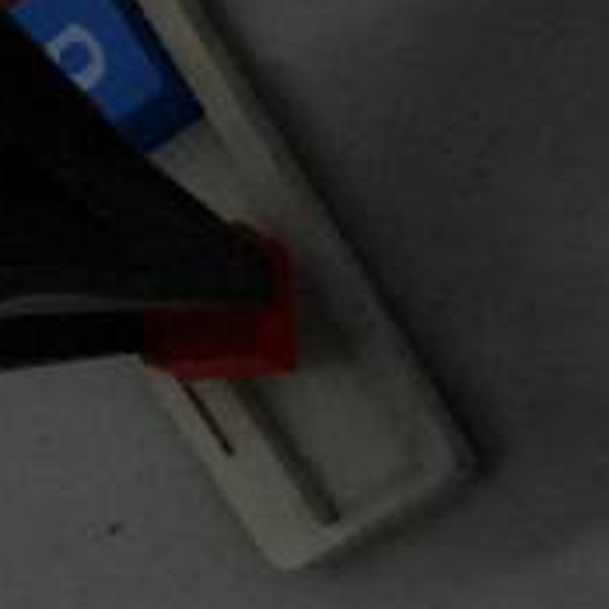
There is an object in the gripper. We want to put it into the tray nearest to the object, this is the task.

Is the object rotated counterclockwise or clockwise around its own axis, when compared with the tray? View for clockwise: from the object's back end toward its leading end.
clockwise
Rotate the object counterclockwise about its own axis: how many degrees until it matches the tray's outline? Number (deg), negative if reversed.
24
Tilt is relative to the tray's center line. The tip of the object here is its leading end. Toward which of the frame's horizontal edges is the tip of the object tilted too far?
Toward the bottom edge
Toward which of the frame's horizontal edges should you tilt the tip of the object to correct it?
Toward the top edge
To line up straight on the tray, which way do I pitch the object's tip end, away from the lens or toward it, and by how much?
Away from the lens, 5°
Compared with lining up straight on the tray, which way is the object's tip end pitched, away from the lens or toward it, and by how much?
Toward the lens, 5°
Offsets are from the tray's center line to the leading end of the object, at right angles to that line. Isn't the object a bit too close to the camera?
No
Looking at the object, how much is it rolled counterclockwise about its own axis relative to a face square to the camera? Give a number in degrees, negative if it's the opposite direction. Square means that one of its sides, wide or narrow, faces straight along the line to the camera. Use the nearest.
27
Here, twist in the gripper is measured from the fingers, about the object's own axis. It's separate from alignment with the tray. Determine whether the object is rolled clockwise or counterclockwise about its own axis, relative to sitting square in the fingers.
clockwise
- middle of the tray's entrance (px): [257, 314]
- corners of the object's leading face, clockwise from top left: [174, 255], [288, 243], [299, 372], [185, 383]
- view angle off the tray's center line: 48°
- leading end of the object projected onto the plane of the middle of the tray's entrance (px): [251, 318]
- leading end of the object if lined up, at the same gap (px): [243, 309]
